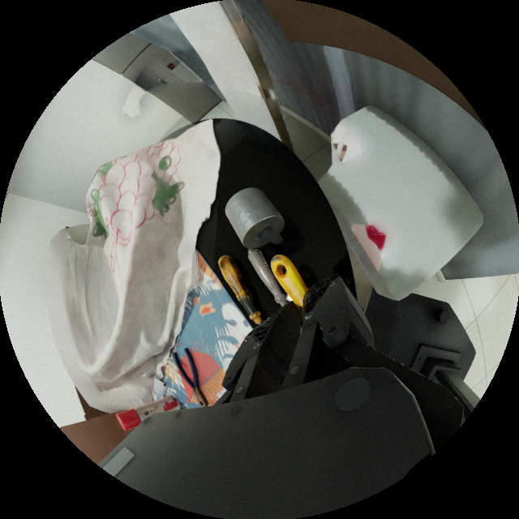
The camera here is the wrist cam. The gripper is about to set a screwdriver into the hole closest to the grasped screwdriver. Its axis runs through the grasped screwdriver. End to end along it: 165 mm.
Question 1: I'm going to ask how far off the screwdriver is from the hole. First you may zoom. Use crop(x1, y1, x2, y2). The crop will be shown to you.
crop(220, 210, 320, 310)
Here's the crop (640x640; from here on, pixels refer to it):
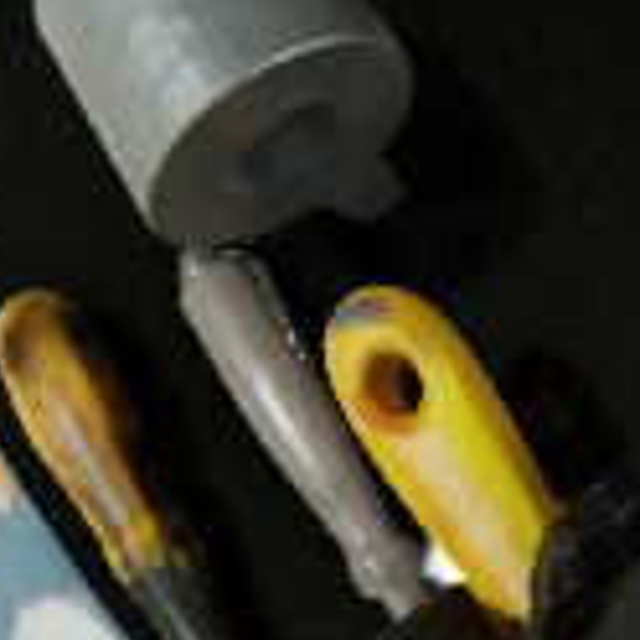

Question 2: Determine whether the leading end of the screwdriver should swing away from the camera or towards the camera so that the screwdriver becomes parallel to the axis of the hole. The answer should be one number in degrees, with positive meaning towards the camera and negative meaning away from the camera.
2.2
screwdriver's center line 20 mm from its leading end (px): (424, 410)
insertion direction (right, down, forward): [-0.47, -0.80, 0.37]
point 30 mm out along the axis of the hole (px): (386, 308)
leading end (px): (352, 296)

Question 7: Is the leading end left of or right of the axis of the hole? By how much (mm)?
left, 3.3 mm

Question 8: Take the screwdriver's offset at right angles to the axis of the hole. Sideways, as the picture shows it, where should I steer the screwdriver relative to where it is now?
Further right
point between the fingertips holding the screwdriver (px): (535, 570)
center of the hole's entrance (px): (284, 150)
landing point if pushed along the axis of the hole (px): (267, 163)
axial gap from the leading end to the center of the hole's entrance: 25.5 mm

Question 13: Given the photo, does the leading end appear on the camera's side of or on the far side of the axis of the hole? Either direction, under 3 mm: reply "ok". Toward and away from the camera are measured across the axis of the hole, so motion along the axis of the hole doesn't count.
ok

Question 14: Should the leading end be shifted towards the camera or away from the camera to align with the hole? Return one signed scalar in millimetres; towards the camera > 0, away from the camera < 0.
0.4
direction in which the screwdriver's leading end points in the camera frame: [-0.47, -0.78, 0.41]
